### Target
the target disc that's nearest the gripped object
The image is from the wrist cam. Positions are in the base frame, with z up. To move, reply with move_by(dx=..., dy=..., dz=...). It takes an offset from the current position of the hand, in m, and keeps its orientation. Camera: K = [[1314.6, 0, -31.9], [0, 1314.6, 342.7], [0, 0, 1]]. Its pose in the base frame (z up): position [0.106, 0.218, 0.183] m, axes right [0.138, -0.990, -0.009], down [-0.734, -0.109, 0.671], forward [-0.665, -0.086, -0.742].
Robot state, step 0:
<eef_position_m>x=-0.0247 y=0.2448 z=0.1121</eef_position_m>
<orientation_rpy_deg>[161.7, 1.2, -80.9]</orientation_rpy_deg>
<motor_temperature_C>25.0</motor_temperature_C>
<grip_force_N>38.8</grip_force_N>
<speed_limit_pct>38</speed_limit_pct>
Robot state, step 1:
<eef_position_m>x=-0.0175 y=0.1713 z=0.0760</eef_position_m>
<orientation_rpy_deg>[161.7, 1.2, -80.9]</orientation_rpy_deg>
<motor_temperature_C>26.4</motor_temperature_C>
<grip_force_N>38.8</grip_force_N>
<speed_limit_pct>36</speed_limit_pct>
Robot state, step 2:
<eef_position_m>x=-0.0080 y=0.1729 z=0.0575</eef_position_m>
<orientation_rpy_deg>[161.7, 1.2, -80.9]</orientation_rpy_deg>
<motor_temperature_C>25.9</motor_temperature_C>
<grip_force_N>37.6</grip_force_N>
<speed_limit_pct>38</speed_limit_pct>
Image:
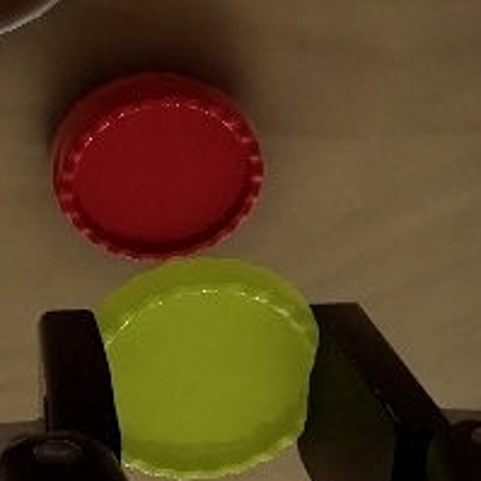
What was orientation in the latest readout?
[161.7, 1.2, -80.9]
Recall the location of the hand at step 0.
x=-0.0247 y=0.2448 z=0.1121
